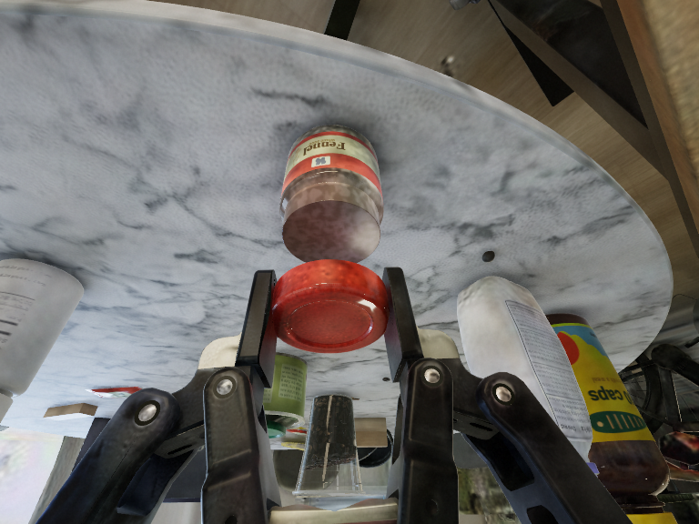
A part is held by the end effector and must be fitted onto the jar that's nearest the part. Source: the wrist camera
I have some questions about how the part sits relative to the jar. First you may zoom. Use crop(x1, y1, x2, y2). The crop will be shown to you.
crop(230, 190, 440, 400)
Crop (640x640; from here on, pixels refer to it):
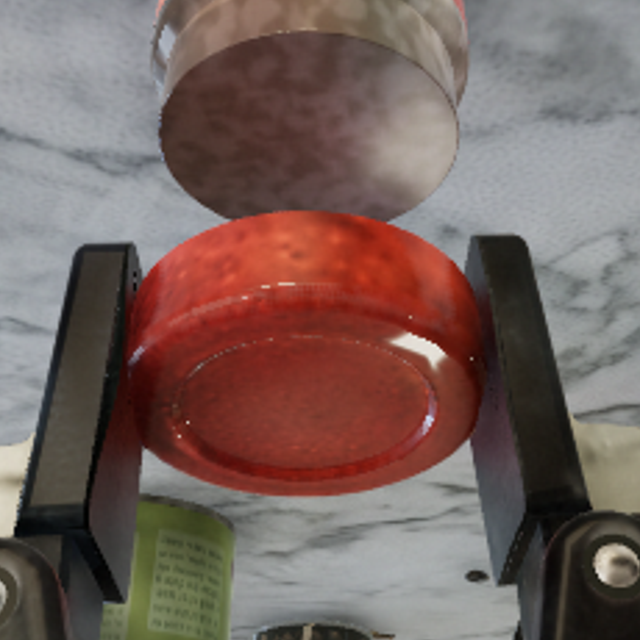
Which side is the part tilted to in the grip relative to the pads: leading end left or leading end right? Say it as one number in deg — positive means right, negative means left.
+1
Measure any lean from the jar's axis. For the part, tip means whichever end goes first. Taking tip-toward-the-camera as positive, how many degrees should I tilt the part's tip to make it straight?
5 degrees
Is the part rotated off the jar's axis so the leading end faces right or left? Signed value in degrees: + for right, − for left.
0
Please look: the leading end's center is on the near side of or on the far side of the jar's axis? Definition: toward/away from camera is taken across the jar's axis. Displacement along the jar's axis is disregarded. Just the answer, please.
far side
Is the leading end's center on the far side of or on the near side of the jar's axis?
far side
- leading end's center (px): [307, 328]
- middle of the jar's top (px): [309, 147]
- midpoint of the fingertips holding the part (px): [303, 272]
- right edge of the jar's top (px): [460, 149]
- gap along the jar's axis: 21.4 mm
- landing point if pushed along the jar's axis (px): [308, 199]
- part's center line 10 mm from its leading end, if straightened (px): [306, 398]
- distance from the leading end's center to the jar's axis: 11.0 mm
